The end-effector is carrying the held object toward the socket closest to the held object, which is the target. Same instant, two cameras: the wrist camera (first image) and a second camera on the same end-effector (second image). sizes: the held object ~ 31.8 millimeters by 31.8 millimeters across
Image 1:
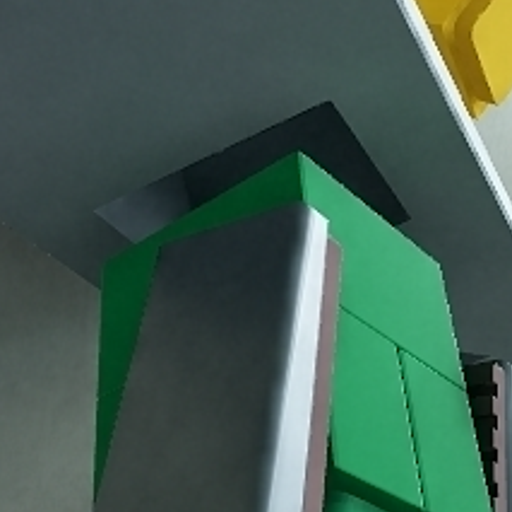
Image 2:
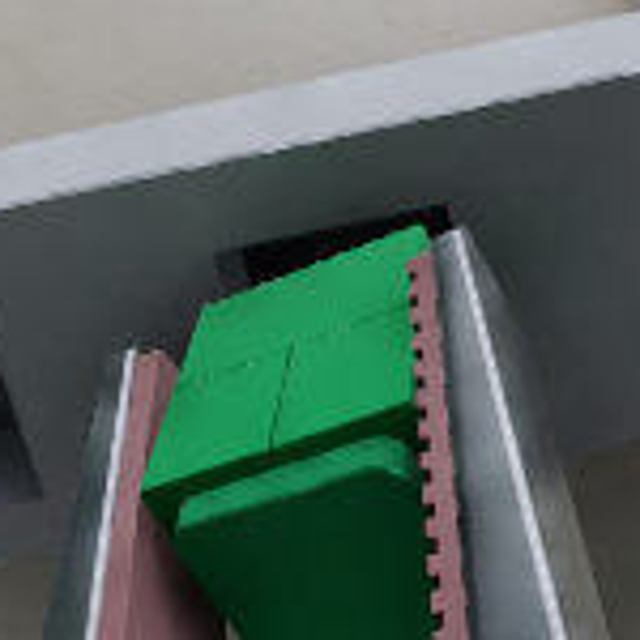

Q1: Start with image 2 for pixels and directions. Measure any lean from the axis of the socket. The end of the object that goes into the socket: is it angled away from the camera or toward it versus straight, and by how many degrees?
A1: Toward the camera, 7°
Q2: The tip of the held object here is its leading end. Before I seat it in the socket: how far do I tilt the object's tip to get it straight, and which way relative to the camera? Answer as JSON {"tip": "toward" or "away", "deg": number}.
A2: {"tip": "away", "deg": 7}
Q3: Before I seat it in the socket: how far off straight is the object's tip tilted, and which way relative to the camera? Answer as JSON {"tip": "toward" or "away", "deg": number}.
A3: {"tip": "toward", "deg": 7}
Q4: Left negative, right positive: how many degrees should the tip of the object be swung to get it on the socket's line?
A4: -6°
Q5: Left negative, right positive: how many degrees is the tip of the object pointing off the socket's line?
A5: 6°
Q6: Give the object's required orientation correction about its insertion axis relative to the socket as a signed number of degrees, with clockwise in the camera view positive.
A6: 13°
